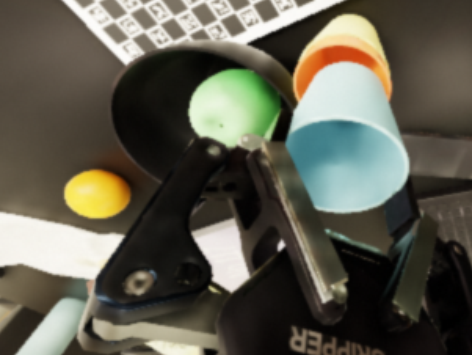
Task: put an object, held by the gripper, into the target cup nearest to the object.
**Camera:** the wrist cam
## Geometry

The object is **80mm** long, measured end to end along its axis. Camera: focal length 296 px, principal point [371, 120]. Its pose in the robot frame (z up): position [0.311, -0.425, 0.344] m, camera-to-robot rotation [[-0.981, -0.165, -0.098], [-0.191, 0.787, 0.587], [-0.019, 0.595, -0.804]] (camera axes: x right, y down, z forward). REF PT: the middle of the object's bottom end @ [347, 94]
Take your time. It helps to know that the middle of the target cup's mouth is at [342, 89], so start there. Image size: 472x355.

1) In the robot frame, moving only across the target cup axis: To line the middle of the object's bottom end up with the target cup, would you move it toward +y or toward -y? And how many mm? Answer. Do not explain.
-y, 0.5 mm
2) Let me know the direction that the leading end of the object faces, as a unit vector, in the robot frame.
[0.04, -0.01, -1.00]
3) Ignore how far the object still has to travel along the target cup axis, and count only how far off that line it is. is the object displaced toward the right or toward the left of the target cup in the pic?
toward the right
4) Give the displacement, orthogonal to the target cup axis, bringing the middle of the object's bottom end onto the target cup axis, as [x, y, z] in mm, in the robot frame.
[4.5, -0.5, 0.0]
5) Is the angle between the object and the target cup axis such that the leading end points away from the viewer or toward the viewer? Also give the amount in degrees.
Toward, 1°
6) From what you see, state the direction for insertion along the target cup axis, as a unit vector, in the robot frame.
[0.00, 0.00, -1.00]
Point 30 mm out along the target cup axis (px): [338, 111]
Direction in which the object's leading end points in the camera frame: [-0.02, -0.61, 0.79]
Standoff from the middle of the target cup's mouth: 5.5 mm
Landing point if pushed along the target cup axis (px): [348, 91]
